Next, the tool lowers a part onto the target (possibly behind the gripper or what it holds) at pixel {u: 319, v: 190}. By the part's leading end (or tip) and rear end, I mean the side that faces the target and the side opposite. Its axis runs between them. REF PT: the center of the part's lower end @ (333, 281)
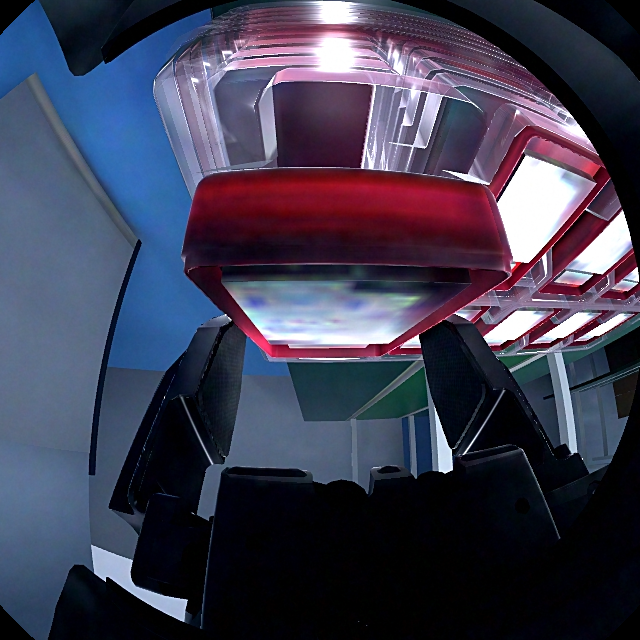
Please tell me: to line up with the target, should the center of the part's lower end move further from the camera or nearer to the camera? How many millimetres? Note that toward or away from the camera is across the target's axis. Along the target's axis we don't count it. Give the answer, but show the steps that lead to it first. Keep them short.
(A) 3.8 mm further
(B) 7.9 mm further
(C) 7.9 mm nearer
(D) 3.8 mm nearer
Leading end at (333, 281), target at (319, 190)
Gap along the axis ≈ 52.6 mm
Pushed straight on, it lands at (329, 183)
Its miss has a component of 6.3 px nearer to the camera
Scale that way ≈ 1.64 px/mm
Offset = 6.3 / 1.64 = 3.8 mm
=> A
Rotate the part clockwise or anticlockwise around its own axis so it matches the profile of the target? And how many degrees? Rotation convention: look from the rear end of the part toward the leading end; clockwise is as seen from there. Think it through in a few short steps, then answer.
Across its leading end, its midline runs from (249, 282) to (413, 282)
Matched to the target, that would run from (249, 282) to (413, 282)
So it's rolled about 0°
=> 0 deg
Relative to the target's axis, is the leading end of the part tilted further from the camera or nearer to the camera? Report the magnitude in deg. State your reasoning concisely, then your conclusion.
If it were straight, the part would be seen about 58° from end-on
It's seen about 68° from end-on
Its rear end leans 68 - 58 = 10° further from the camera, so its leading end points nearer to the camera
=> nearer, 10 deg
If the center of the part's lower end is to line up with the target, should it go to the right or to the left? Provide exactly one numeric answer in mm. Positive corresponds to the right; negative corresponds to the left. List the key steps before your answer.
Leading end at (333, 281), target at (319, 190)
Gap along the axis ≈ 52.6 mm
Pushed straight on, it lands at (329, 183)
Its miss has a component of 10.1 px to the right
Scale that way ≈ 2.2 px/mm
Offset = 10.1 / 2.2 = 4.6 mm
=> -4.6
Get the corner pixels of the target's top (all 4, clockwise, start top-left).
(268, 75), (377, 78), (347, 260), (286, 260)
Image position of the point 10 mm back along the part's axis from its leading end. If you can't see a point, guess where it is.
(334, 309)
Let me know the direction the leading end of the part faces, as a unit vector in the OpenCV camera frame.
[-0.01, -0.97, 0.25]
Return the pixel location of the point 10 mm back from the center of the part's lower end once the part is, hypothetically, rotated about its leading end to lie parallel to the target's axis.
(334, 307)
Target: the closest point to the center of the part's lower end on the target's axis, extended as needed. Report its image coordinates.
(320, 287)
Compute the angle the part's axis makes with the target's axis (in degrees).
10 deg
